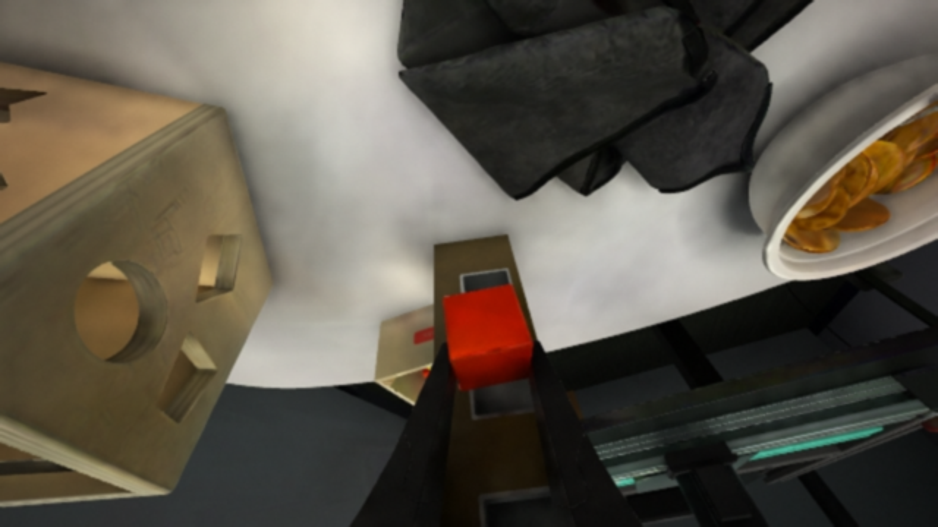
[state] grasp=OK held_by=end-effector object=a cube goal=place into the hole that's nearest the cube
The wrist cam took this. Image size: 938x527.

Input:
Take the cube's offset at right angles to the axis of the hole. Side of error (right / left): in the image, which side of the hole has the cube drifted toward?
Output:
Left

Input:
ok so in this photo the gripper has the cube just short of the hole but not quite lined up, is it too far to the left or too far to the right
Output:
too far to the left

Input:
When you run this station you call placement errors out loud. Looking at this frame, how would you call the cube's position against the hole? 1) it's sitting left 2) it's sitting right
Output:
1

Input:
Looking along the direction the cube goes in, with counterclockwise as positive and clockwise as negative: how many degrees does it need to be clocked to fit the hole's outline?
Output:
-4.1°

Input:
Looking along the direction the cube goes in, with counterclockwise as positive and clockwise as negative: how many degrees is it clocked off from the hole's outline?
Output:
4.1°

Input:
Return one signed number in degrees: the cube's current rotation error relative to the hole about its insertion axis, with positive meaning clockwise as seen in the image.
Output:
-4.1

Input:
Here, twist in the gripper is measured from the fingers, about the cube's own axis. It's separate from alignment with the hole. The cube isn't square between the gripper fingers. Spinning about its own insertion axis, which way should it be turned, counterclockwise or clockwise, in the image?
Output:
clockwise
